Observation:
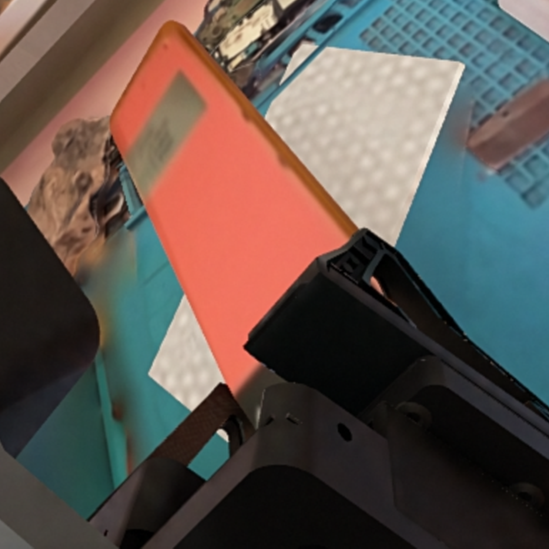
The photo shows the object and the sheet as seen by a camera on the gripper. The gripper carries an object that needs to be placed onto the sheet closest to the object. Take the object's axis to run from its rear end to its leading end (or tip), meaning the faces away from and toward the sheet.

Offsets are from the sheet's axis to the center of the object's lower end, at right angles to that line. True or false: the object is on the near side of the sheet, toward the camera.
True
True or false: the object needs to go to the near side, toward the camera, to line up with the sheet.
False
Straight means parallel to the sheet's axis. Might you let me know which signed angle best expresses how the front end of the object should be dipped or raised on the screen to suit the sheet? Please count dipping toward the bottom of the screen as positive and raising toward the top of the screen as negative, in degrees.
+16°
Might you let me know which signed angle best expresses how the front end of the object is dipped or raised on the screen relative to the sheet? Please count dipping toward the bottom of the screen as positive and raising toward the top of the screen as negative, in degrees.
-16°
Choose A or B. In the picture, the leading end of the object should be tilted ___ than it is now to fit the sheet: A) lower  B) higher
A
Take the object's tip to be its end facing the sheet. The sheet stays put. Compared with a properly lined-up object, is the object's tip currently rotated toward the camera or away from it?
The tip is rotated 5° away from the camera.
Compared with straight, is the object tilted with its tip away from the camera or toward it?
It's tilted with its tip away from the camera.
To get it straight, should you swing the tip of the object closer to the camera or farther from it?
closer
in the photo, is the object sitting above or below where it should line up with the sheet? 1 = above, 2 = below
2
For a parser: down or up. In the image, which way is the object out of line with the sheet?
down
